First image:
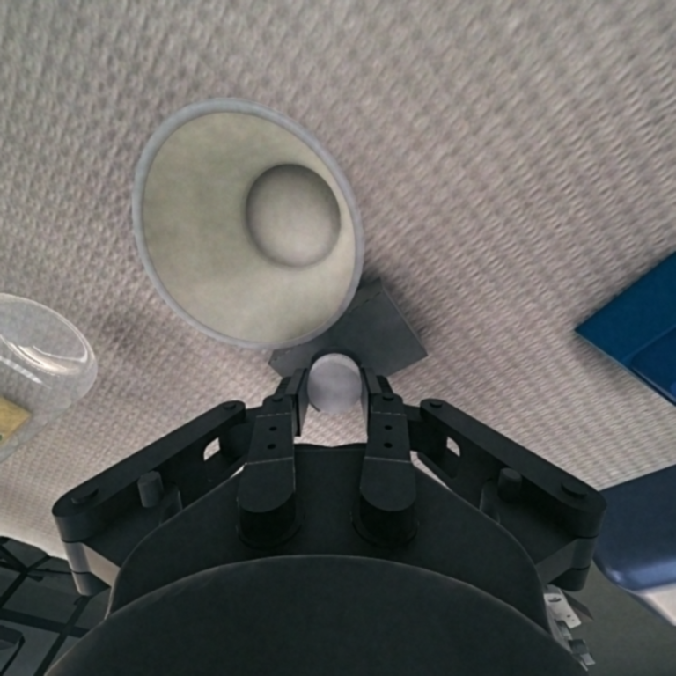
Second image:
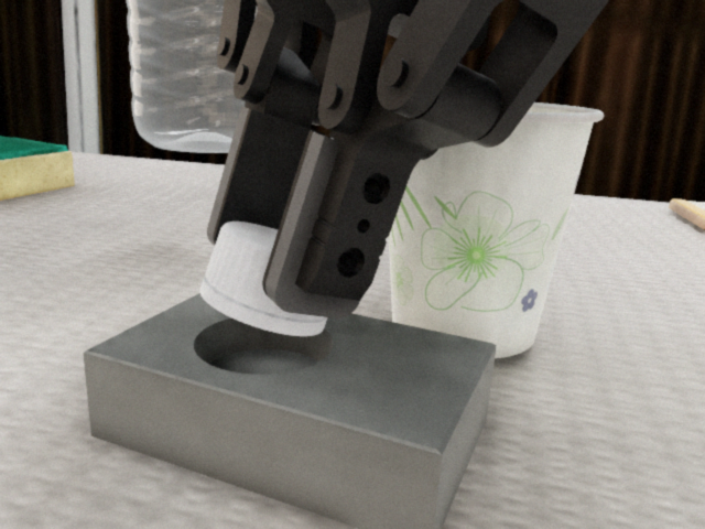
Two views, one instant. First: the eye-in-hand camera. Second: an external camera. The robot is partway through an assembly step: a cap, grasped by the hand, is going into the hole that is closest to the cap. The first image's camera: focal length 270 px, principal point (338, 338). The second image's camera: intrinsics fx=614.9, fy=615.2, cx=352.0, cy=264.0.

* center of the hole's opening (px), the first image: (335, 368)
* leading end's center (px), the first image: (334, 377)
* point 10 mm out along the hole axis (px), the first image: (335, 378)
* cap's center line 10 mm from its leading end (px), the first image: (334, 384)
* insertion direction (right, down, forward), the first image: [0.04, -0.51, 0.86]
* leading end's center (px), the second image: (262, 309)
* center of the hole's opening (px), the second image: (264, 341)
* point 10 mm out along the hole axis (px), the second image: (264, 304)
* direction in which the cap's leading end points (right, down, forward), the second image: [-0.33, 0.93, 0.17]
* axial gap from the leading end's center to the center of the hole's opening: 8.8 mm
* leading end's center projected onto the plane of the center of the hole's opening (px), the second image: (262, 341)
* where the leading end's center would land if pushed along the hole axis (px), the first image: (335, 369)
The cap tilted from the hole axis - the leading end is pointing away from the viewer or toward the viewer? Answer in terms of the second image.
toward
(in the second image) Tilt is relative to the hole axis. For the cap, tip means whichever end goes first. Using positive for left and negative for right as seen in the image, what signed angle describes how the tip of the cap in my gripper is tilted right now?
18°
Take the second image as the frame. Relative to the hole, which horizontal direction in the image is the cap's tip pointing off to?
Left
